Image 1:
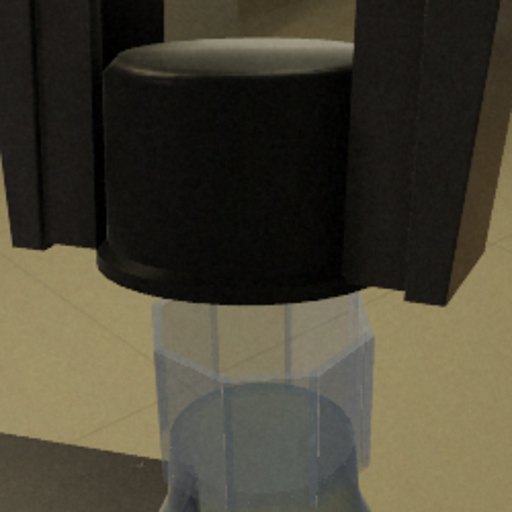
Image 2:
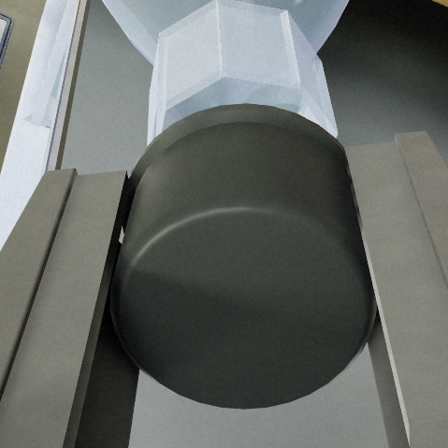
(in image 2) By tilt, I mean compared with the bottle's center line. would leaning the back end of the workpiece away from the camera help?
yes
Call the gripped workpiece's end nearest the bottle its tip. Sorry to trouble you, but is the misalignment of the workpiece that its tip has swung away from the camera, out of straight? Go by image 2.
Yes
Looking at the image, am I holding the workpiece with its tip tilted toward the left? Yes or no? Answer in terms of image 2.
No
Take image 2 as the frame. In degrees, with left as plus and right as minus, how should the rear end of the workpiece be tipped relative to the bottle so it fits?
-3°
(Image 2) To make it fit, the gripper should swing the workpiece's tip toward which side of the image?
Left
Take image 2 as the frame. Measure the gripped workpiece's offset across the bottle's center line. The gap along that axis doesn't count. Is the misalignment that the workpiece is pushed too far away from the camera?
Yes
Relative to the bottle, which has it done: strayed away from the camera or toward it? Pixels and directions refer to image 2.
away
